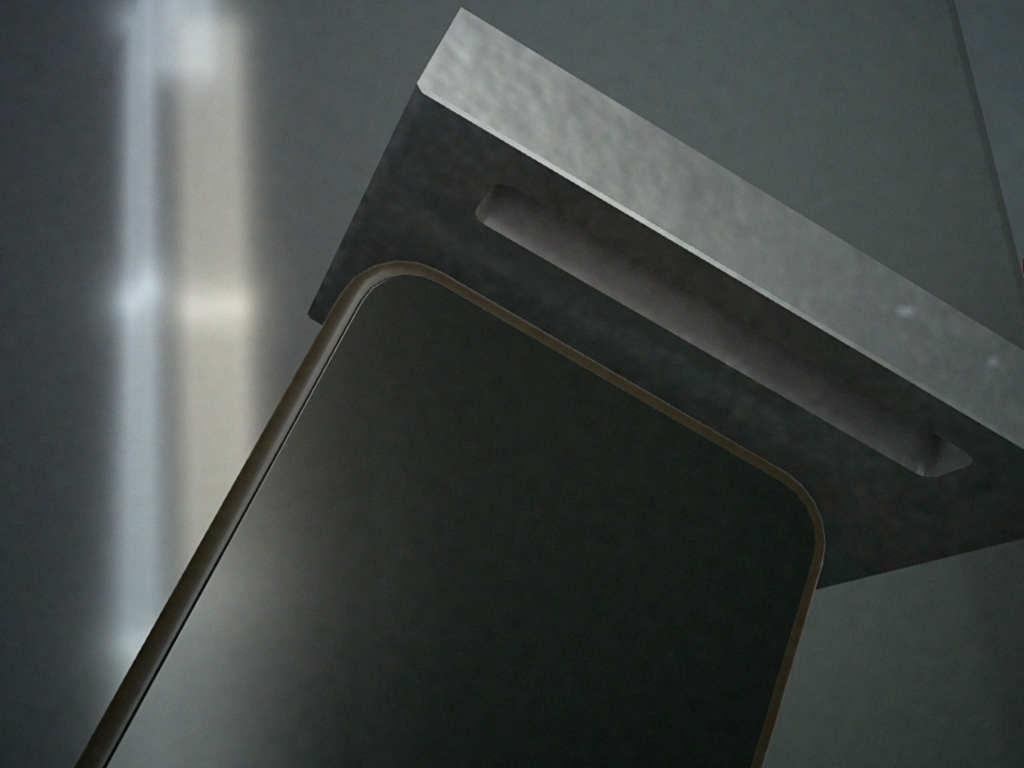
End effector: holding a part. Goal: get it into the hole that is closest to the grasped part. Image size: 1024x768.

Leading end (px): (609, 381)
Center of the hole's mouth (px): (728, 339)
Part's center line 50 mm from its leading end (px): (468, 716)
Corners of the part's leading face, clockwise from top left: (413, 248), (818, 486), (782, 499), (394, 274)
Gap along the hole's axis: 10.0 mm
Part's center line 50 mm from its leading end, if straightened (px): (470, 716)
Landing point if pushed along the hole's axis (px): (632, 324)

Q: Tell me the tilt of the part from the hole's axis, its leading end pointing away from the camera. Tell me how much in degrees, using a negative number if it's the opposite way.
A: 0

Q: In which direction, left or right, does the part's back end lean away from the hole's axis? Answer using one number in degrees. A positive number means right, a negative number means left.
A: 0

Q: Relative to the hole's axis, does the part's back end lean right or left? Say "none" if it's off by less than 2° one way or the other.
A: none

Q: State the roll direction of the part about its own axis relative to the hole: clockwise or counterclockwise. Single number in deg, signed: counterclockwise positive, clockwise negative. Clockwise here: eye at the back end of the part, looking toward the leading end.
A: -1

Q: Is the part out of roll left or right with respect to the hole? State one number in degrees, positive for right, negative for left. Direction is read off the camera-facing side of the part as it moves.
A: 1

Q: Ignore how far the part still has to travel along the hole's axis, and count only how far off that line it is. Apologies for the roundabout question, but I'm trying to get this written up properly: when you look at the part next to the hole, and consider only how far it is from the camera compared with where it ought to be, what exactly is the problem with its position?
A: It's too far from the camera

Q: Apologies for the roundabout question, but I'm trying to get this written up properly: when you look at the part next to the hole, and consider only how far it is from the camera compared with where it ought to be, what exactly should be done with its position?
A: Move it closer to the camera

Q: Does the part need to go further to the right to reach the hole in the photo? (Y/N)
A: Y

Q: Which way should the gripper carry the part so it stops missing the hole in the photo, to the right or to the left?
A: It should carry it to the right.
